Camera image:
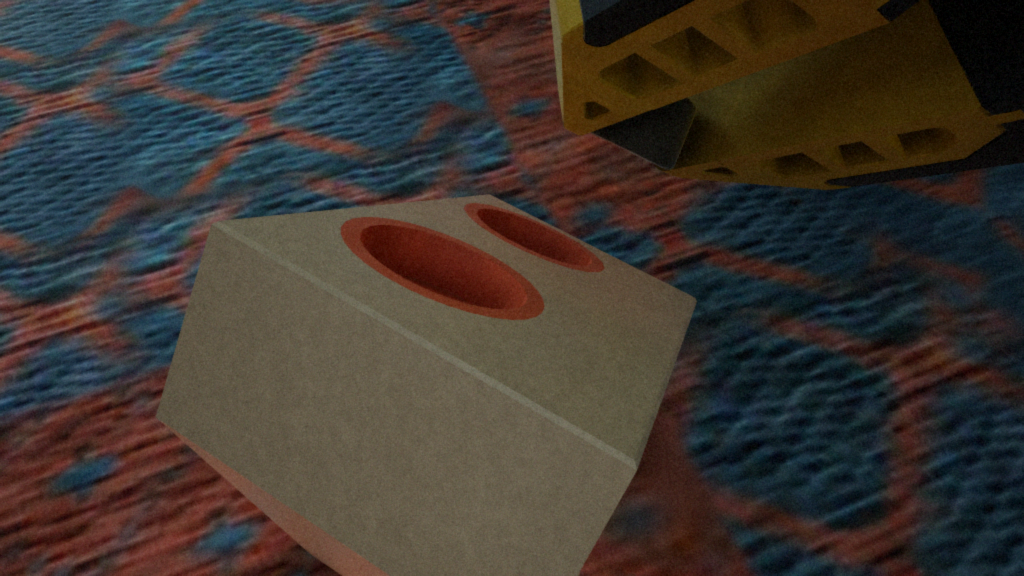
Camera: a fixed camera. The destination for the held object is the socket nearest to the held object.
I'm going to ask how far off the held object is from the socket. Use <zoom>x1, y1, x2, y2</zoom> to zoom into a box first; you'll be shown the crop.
<zoom>360, 50, 690, 380</zoom>
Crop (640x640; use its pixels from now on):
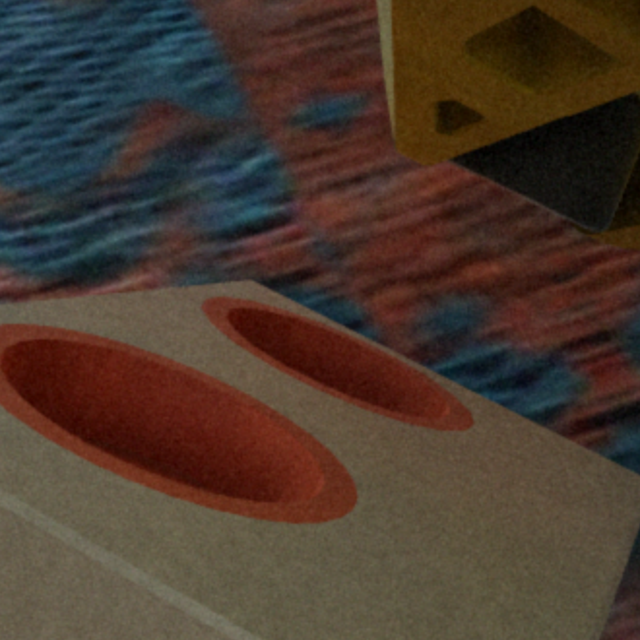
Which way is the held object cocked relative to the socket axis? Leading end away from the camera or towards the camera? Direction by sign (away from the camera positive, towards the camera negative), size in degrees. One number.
-3
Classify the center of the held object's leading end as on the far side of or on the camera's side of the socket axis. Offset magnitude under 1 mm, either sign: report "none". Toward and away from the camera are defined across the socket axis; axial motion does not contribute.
far side
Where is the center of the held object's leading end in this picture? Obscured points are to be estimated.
(497, 185)
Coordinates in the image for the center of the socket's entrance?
(339, 360)
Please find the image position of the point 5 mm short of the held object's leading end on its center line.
(518, 142)
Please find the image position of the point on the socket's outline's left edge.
(228, 310)
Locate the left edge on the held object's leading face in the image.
(391, 133)
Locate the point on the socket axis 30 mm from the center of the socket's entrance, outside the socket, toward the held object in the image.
(455, 102)
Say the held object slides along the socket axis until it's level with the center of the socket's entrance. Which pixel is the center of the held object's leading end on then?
(405, 380)
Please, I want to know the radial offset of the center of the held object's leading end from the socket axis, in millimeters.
9.3
